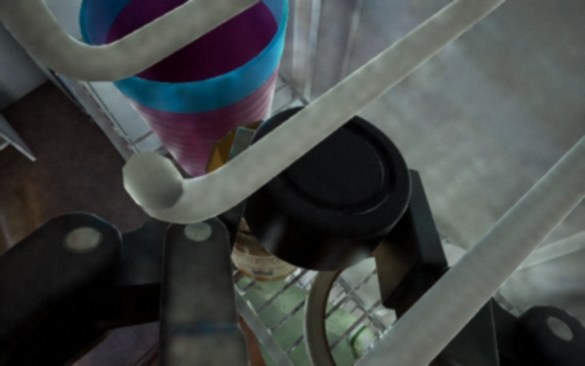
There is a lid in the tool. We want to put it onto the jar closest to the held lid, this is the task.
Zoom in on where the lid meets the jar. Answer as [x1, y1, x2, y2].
[100, 30, 430, 360]
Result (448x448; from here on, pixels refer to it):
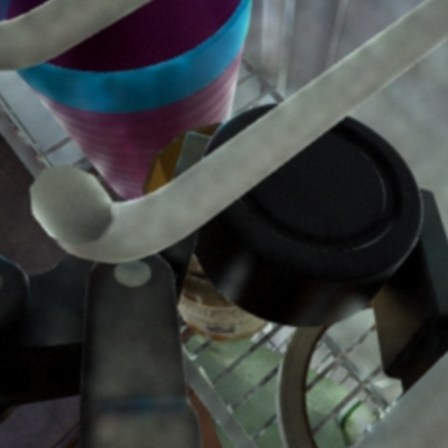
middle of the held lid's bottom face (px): [291, 234]
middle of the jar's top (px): [218, 187]
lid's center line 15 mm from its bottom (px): [311, 192]
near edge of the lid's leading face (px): [296, 328]
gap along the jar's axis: 10.2 mm
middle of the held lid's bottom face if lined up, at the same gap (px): [216, 167]
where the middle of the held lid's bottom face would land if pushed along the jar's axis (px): [287, 250]

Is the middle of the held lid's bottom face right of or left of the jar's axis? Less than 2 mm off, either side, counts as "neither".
right

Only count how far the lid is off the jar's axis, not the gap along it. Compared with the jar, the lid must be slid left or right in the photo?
Left

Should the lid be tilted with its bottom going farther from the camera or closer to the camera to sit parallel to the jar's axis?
farther

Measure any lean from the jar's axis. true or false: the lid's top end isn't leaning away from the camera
false

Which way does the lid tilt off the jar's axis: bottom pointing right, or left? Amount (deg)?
left, 10 degrees

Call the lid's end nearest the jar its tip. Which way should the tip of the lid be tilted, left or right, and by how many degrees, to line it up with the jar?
Right, 10 degrees

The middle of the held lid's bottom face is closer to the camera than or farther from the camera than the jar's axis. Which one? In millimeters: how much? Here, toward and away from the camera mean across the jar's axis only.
closer, 15.7 mm
